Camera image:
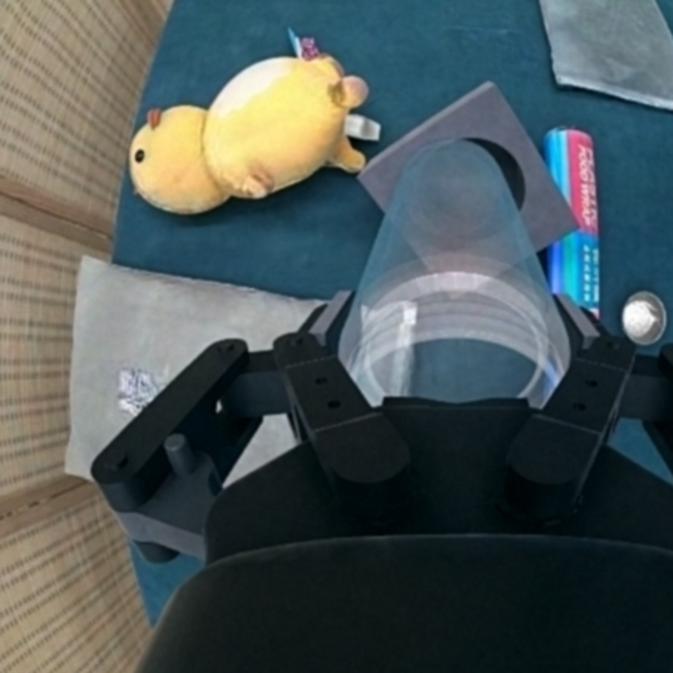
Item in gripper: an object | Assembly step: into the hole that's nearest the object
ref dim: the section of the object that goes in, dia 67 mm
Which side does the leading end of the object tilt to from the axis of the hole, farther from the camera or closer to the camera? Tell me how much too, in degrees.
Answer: 1 degree closer
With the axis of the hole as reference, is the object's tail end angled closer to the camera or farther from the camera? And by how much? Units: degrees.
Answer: 1 degree farther
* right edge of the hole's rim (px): [525, 188]
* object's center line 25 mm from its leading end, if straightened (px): [451, 200]
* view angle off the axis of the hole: 17 degrees
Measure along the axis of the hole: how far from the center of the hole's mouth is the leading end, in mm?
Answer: Can't tell exactly from this far: roughly 0 to 28 mm. A closer look would help.
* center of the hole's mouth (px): [471, 190]
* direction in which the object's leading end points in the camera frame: [0.03, -0.51, 0.86]
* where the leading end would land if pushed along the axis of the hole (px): [451, 186]
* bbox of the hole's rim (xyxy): [417, 137, 525, 240]
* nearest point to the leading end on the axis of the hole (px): [472, 192]
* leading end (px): [451, 188]
